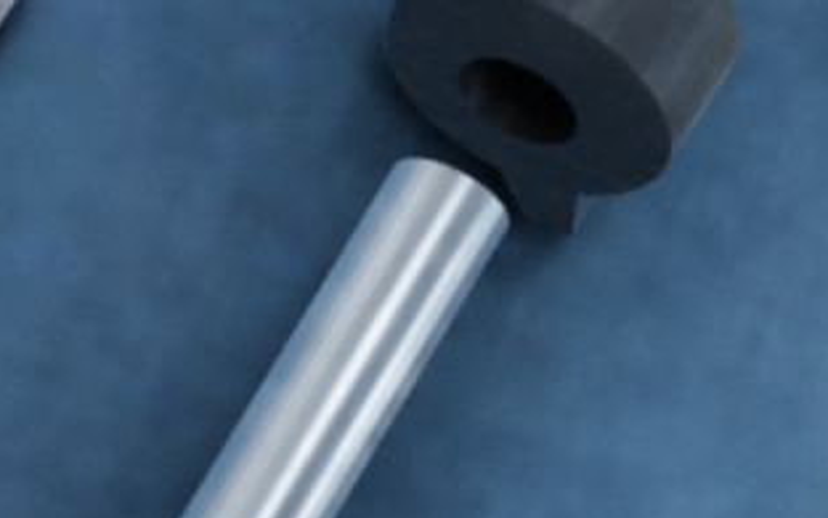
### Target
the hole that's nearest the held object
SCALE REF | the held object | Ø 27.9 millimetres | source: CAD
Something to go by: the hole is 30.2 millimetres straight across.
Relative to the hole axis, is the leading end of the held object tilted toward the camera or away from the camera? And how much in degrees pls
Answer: Away, 2 deg
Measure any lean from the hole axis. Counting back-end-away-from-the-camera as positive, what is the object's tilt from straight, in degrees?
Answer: -2 degrees
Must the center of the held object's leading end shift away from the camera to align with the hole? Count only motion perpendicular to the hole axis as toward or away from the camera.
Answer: Yes
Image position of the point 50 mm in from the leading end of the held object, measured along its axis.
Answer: (333, 391)
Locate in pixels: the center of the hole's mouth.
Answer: (516, 103)
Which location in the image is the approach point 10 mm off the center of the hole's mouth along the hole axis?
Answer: (492, 138)
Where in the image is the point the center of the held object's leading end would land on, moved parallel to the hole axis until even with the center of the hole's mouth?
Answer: (527, 79)
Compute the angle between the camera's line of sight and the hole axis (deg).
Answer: 63 deg
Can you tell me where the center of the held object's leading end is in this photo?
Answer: (450, 196)
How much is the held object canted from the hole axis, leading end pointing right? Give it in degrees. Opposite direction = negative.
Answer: -2
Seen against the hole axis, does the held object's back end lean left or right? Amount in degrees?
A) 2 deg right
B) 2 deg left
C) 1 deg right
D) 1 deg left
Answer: A
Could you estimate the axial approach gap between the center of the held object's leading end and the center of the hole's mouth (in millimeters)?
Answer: 31 mm
